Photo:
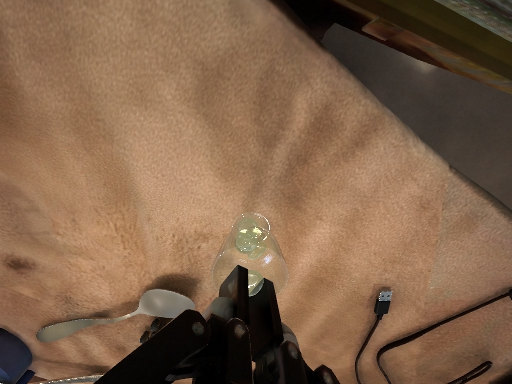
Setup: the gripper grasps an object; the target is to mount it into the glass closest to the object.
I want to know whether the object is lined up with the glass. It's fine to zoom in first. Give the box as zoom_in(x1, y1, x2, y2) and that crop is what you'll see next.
zoom_in(190, 200, 320, 330)
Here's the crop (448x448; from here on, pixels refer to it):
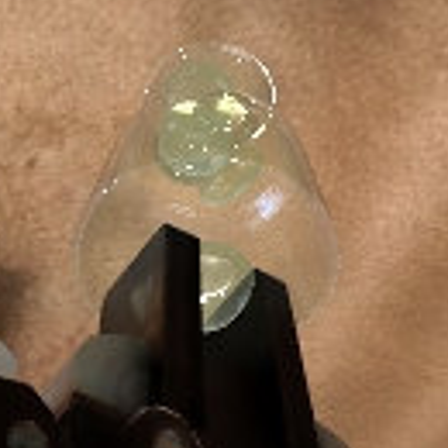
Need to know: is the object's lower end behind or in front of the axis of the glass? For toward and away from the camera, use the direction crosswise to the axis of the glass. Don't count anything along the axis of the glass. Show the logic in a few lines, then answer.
Leading end at (203, 273), glass at (206, 265)
Gap along the axis ≈ 4.1 mm
Pushed straight in, it lands at (203, 256)
Its miss has a component of 9.6 px toward the viewer
Scale that way ≈ 4.03 px/mm
Offset = 9.6 / 4.03 = 2.4 mm
Answer: In front
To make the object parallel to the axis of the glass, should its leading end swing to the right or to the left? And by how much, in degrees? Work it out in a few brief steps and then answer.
Leading end at (203, 273)
10 mm back along its center line: (203, 314)
If it were straight, that would be at (201, 317)
The difference has a component of 1.3 px to the right
At about 5.83 px/mm, that's 1.3 / 5.83 = 0.2 mm
Its tail end leans asin(0.2 / 10) = 1° that way, so its leading end points to the left
Answer: Right, 1°
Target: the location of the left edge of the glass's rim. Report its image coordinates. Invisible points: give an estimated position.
(78, 263)
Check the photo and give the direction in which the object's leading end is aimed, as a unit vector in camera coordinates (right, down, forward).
[-0.03, -0.33, 0.94]
